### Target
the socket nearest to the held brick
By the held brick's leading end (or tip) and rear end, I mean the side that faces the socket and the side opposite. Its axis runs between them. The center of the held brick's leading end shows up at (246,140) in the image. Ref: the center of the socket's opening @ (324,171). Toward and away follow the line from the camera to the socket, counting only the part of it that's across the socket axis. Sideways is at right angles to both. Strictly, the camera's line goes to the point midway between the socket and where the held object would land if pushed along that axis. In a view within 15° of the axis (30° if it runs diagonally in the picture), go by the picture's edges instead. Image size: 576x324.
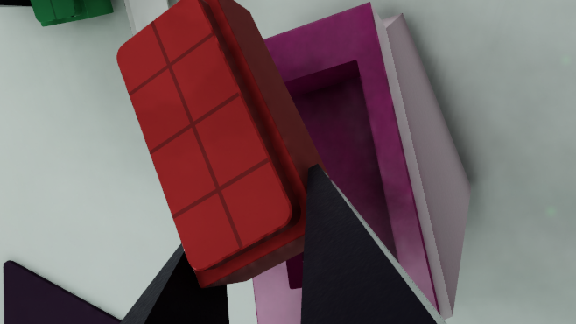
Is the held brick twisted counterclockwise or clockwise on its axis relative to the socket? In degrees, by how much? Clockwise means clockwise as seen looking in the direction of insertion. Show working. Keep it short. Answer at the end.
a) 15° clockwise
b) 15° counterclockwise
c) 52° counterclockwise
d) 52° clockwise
Across its leading end, its midline runs from (204,42) to (296,255)
Matched to the socket, that would run from (228,28) to (267,265)
So it's rolled about 15° counterclockwise
=> b
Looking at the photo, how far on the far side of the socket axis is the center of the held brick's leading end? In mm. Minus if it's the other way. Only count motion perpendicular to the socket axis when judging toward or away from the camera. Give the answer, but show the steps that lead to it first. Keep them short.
Leading end at (246,140), socket at (324,171)
Gap along the axis ≈ 35.4 mm
Pushed straight in, it lands at (298,165)
Its miss has a component of 25.2 px away from the camera
Scale that way ≈ 2.96 px/mm
Offset = 25.2 / 2.96 = 8.5 mm
=> 8.5
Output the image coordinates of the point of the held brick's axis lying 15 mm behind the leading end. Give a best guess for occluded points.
(215,131)
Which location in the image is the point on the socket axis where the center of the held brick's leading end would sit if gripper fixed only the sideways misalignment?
(276,146)
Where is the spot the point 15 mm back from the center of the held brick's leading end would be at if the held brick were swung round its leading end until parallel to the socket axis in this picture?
(216,125)
